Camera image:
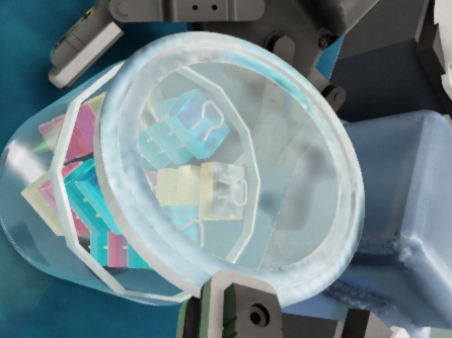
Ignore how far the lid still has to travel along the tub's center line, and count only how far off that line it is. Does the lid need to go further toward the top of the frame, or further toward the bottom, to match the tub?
Further toward the bottom

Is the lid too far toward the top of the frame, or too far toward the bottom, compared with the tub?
Too far toward the top

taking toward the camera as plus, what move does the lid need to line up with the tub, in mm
+5.1 mm

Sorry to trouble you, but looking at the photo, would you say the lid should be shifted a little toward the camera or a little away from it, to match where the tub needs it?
toward

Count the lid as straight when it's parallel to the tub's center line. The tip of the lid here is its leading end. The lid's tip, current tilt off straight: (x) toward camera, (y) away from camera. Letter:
y

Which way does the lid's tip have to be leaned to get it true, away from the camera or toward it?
Toward

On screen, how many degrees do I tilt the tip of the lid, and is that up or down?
20°, up
